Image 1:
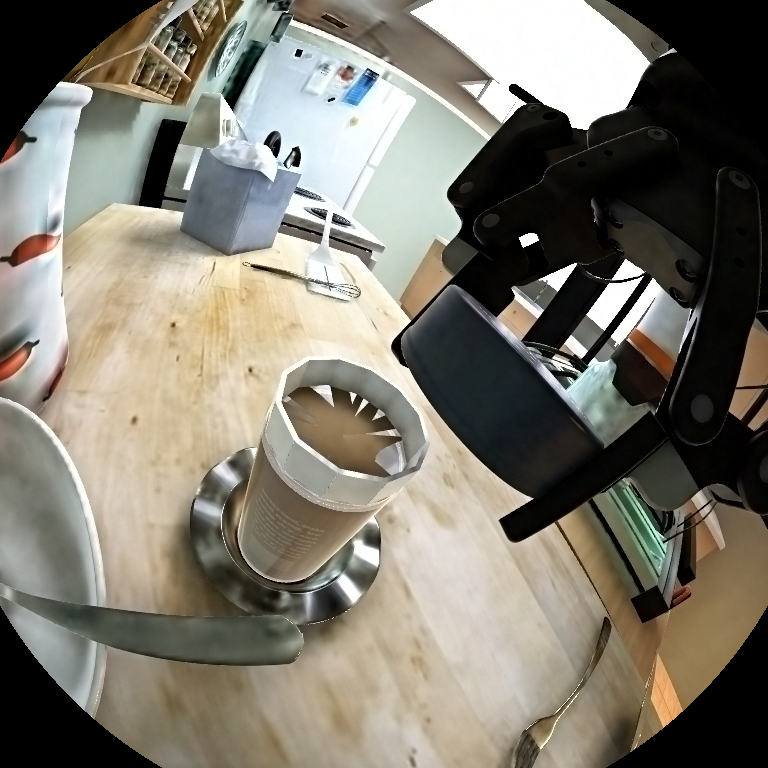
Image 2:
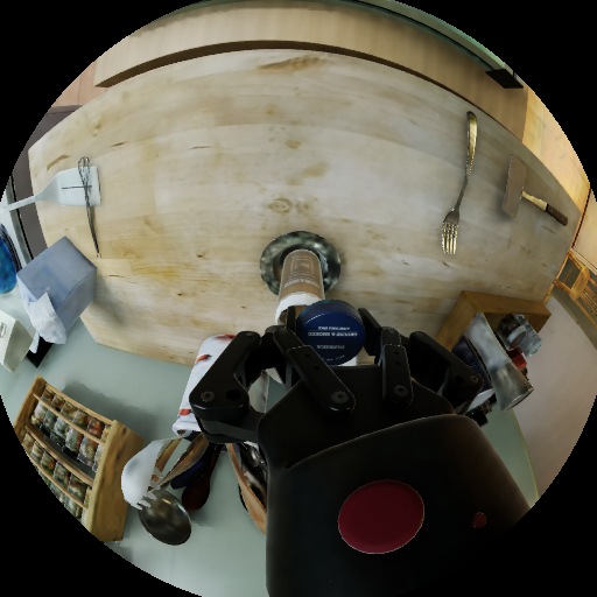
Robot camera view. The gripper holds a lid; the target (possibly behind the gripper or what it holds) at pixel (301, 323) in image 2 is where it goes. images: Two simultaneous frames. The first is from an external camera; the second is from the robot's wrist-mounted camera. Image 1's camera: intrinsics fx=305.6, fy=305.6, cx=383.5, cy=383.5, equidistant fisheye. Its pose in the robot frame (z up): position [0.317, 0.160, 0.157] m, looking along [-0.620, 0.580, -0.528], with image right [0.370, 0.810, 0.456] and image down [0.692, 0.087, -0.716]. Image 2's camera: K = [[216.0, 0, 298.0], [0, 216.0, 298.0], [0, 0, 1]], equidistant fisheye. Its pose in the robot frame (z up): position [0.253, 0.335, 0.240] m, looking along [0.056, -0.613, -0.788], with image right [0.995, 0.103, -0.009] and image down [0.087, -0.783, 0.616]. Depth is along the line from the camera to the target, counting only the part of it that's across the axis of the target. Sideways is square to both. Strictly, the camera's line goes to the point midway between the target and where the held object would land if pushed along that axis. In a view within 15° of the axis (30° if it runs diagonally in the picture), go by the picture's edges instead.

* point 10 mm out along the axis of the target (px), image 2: (301, 331)
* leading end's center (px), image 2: (328, 329)

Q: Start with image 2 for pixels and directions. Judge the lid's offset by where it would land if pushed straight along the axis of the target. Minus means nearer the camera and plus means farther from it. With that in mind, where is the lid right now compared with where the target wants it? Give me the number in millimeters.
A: -14 mm

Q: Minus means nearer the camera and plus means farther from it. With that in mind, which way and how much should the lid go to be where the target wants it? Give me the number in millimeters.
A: +14 mm
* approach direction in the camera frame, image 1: [-0.46, 0.72, 0.53]
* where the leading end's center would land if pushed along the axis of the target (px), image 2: (325, 310)
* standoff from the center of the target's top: 22 mm
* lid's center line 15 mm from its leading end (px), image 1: (531, 363)

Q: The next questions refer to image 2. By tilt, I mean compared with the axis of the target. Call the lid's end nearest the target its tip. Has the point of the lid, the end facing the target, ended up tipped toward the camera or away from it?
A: Away from it

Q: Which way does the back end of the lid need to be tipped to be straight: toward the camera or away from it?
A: The back end needs to be tipped away from the camera.
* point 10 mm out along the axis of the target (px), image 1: (374, 383)
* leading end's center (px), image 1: (485, 407)

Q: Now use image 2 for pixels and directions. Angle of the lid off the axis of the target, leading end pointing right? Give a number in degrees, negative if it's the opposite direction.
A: -3

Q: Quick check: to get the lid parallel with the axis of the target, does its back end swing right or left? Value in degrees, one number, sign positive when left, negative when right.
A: +3
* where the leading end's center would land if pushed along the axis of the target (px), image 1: (435, 461)
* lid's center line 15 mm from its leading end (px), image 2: (331, 341)
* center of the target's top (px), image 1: (358, 409)

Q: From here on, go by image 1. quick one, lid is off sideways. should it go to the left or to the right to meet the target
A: to the left

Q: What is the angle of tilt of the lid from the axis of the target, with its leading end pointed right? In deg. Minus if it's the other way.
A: -7
